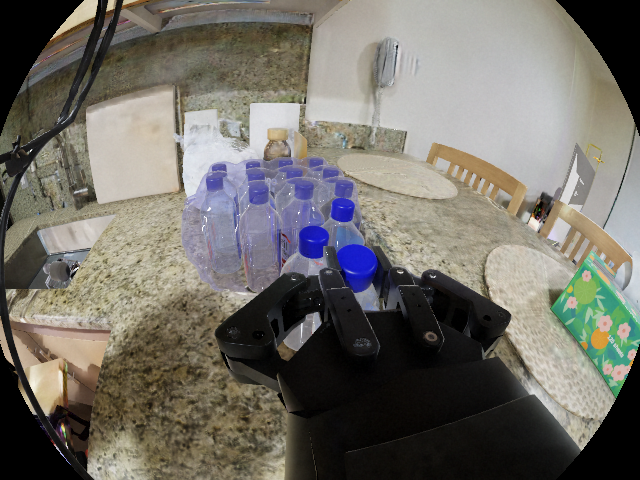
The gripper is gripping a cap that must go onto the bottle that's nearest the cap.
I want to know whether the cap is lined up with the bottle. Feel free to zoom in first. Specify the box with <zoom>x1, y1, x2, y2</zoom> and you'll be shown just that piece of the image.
<zoom>300, 210, 420, 330</zoom>
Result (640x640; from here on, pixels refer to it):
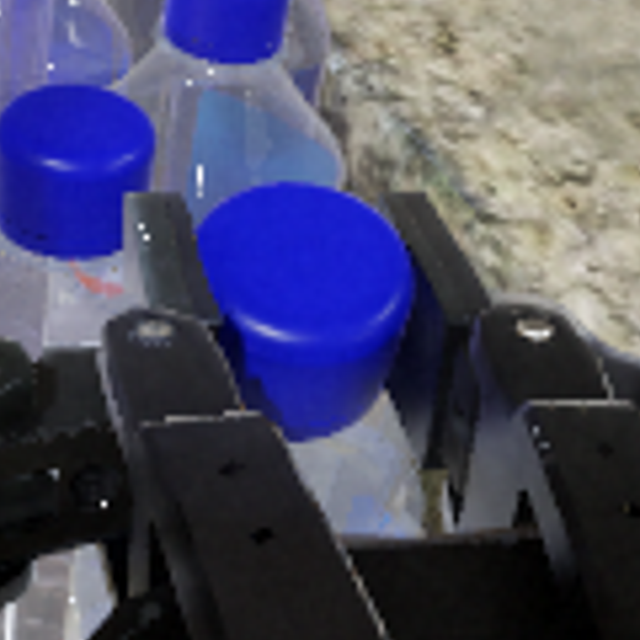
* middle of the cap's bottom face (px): [282, 352]
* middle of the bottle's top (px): [345, 400]
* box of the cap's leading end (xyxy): [174, 269, 387, 444]
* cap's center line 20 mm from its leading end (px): [303, 256]
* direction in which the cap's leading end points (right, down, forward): [-0.03, 0.71, 0.71]
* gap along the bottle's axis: 7 mm
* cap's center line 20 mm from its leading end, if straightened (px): [309, 236]
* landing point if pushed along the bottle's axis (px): [272, 391]

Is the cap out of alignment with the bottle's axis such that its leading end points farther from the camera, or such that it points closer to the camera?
farther

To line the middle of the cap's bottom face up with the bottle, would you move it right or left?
right

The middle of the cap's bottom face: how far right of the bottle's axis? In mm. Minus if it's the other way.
-10

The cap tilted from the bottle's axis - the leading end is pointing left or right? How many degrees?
0 deg
